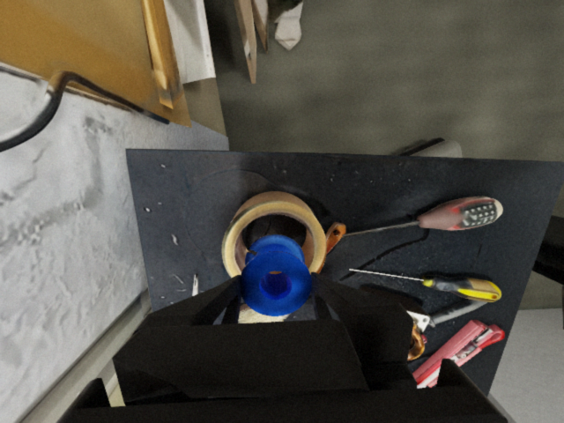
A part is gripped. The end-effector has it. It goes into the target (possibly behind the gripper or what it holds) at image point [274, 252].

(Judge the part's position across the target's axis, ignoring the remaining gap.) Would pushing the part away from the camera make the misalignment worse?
No

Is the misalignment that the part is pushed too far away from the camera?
No
